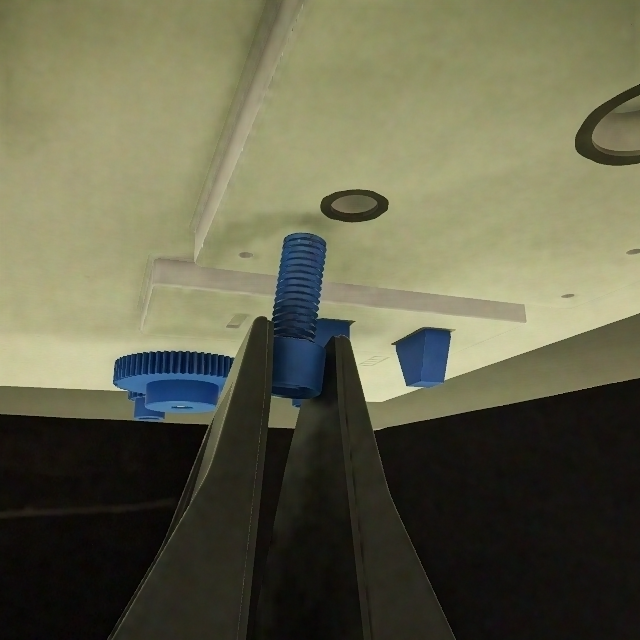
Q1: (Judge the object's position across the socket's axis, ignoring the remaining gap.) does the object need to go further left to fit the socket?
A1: no
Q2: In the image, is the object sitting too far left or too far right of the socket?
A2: Left
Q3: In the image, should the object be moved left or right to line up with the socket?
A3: Right
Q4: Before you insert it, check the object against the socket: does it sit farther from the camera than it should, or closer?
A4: Farther
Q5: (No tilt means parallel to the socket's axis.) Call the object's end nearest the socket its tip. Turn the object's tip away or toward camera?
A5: toward
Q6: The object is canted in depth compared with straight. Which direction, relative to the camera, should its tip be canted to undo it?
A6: Toward the camera
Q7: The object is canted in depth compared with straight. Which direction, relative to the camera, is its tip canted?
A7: Away from the camera
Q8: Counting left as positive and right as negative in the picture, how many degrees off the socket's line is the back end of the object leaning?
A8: 7°
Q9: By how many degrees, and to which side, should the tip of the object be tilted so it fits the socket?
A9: 7° to the left
